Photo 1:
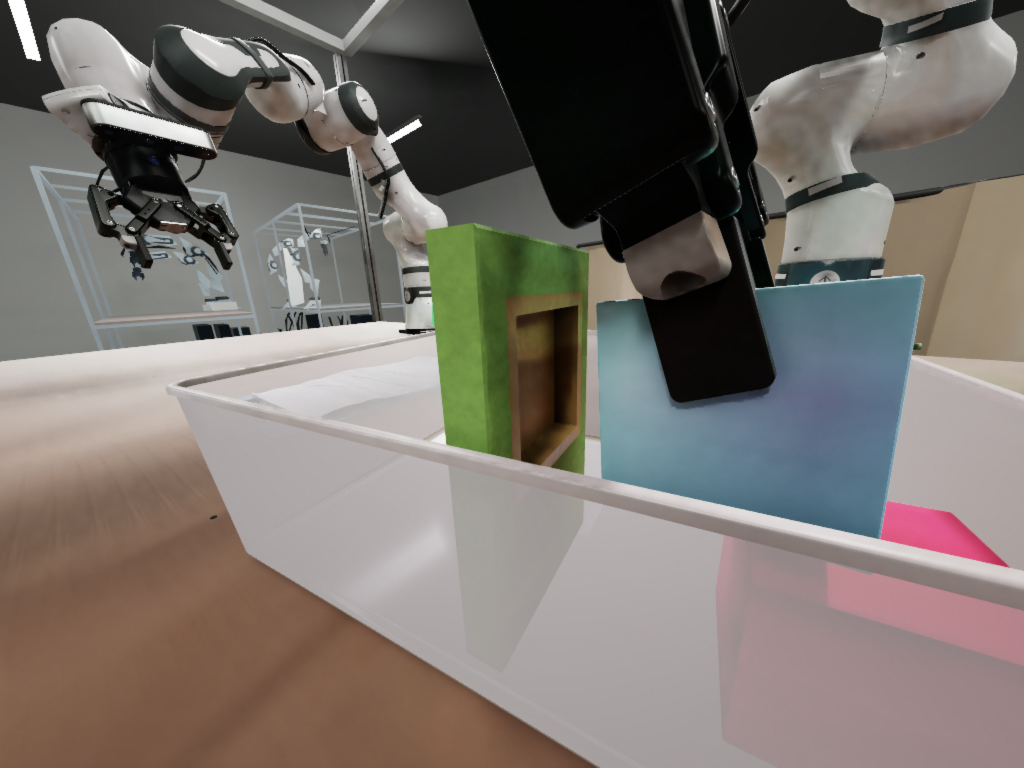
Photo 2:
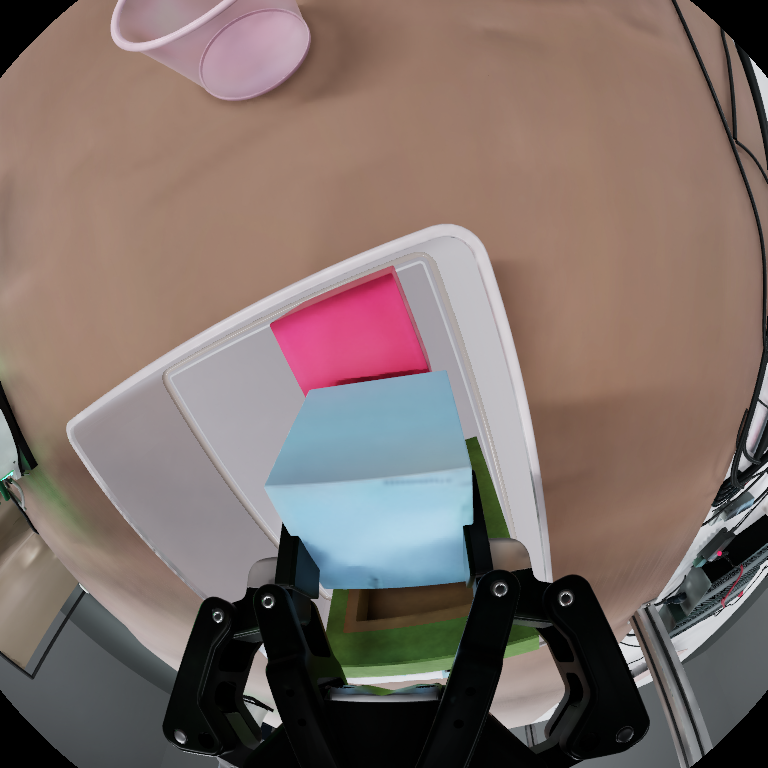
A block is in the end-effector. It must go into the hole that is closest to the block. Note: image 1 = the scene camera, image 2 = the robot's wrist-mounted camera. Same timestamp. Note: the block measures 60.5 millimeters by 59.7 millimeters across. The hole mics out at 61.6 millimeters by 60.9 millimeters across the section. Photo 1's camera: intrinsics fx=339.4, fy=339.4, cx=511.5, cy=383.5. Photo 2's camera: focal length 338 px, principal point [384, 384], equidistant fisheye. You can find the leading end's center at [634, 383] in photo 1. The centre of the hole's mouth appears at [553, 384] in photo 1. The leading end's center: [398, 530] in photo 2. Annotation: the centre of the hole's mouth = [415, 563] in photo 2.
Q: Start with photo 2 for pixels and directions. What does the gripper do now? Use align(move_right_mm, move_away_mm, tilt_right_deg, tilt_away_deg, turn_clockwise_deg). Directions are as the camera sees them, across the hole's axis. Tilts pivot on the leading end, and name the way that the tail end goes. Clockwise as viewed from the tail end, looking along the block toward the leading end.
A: align(0.1, 4.2, -8, 7, -1)
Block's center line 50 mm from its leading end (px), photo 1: [816, 397]
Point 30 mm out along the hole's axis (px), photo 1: [627, 392]
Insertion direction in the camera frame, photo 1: [-0.87, -0.10, 0.48]
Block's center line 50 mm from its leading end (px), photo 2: [375, 444]
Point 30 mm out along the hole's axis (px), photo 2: [397, 528]
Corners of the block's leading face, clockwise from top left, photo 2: [343, 489], [457, 477], [473, 580], [323, 589]
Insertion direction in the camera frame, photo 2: [0.35, 0.87, 0.36]
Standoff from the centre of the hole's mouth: 32 mm
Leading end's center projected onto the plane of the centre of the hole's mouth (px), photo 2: [418, 569]
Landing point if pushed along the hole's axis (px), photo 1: [552, 375]
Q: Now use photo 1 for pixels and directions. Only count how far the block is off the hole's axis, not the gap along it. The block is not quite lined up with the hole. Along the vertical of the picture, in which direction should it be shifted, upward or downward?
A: Downward
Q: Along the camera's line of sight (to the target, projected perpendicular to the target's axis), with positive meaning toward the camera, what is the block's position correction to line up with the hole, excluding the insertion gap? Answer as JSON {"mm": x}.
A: {"mm": -2}
